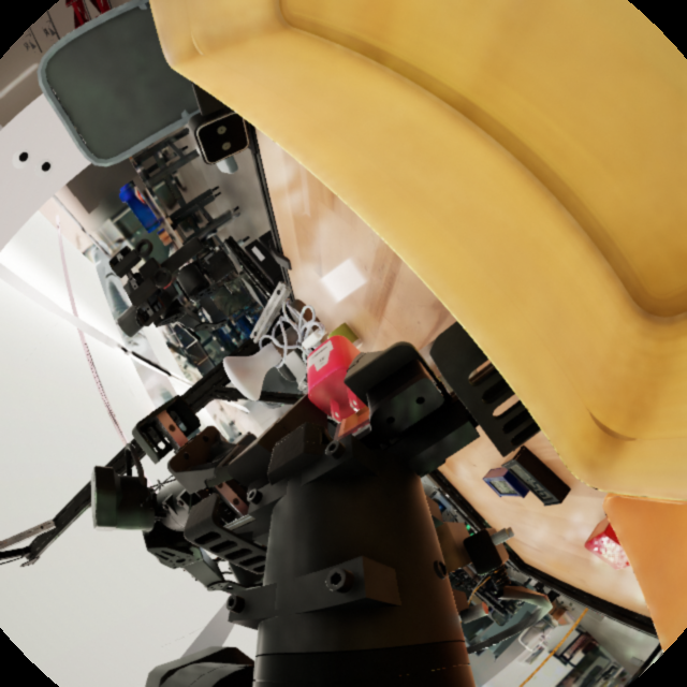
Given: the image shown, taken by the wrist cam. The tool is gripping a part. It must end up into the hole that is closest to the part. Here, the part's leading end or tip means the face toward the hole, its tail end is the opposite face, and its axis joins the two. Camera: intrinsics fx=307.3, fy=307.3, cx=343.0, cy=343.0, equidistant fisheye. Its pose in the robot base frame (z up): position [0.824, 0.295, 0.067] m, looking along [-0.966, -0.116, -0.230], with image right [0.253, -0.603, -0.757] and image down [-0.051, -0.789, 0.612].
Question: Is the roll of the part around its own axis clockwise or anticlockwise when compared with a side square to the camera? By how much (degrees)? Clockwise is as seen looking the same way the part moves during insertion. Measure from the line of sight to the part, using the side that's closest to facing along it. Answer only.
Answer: Clockwise, 22°
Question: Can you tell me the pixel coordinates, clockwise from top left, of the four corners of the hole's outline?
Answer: (349, 405), (387, 379), (389, 402), (343, 431)
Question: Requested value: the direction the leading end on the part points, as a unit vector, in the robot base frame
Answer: [-0.31, -0.93, -0.20]
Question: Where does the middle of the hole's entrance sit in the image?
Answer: (367, 404)
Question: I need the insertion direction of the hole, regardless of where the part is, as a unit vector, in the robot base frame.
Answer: [0.00, -1.00, 0.00]
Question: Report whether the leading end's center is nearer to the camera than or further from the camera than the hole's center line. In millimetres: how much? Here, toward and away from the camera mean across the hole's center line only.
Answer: Unclear from this view: probably between 2.0 mm further and 12.0 mm further. A closer look or another angle would help.
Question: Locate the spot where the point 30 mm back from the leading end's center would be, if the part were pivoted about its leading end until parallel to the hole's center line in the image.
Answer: (327, 355)
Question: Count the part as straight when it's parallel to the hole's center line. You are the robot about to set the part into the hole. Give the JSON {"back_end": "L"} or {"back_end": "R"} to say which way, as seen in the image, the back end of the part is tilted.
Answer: {"back_end": "L"}
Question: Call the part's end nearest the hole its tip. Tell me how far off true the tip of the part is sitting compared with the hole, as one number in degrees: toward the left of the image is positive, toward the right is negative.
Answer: -8°
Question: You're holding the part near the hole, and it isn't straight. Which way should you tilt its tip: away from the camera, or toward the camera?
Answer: toward
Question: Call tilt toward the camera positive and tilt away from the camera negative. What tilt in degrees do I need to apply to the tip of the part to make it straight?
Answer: +20°
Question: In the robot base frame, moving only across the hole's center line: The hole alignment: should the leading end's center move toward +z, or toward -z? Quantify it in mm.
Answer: +z, 0.1 mm
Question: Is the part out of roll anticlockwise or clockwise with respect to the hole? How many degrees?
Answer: Clockwise, 1°
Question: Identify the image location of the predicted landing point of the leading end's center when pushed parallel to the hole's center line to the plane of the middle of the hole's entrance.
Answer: (364, 403)
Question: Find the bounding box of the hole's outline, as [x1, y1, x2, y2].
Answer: [343, 379, 389, 431]
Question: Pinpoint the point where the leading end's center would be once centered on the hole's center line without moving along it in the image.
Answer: (357, 391)
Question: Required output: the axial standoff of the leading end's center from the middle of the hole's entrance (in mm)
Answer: 10.6 mm
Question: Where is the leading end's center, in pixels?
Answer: (355, 391)
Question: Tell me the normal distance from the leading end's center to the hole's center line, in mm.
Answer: 4.5 mm
